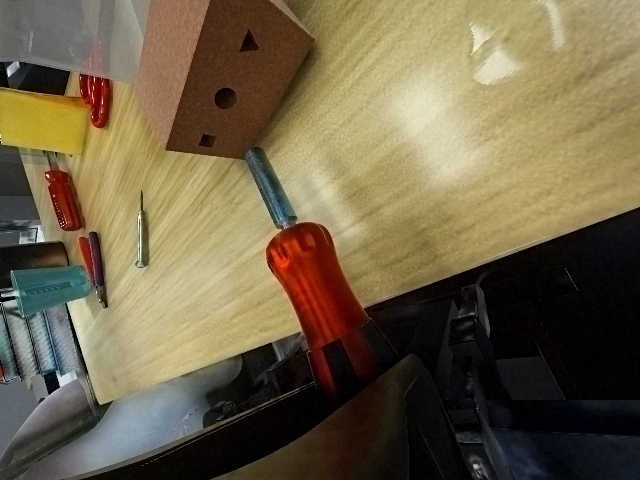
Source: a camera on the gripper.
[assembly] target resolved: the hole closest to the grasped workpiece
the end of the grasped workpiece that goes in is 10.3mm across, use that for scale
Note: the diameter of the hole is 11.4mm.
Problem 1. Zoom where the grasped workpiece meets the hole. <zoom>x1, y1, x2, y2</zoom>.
<zoom>190, 70, 360, 240</zoom>
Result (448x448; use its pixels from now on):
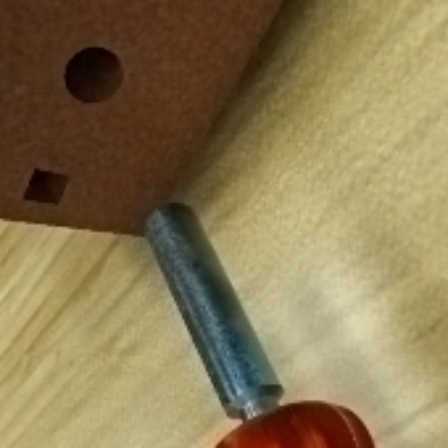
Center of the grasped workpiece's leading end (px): [170, 223]
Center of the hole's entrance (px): [94, 76]
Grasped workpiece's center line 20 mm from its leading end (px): [210, 307]
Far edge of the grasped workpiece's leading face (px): [181, 239]
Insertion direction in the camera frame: [-0.53, -0.82, 0.21]
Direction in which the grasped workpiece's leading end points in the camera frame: [-0.43, -0.85, 0.30]
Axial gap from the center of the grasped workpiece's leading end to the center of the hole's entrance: 33.9 mm
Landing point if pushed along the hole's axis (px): [88, 95]
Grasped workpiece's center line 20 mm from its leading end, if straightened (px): [223, 306]
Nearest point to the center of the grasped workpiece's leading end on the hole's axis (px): [178, 205]

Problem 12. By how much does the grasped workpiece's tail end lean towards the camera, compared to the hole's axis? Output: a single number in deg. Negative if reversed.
5

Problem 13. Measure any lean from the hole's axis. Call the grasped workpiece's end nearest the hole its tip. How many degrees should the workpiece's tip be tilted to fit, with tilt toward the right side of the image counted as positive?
-6°

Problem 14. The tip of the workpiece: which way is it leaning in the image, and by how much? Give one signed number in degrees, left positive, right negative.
-6°

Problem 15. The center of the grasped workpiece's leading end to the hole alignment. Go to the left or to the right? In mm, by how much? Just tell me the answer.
3.0 mm right

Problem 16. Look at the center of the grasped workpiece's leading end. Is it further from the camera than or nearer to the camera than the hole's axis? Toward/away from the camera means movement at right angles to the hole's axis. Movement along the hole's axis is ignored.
Further

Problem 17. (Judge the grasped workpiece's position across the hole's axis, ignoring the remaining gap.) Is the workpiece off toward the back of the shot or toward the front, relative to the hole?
Toward the back
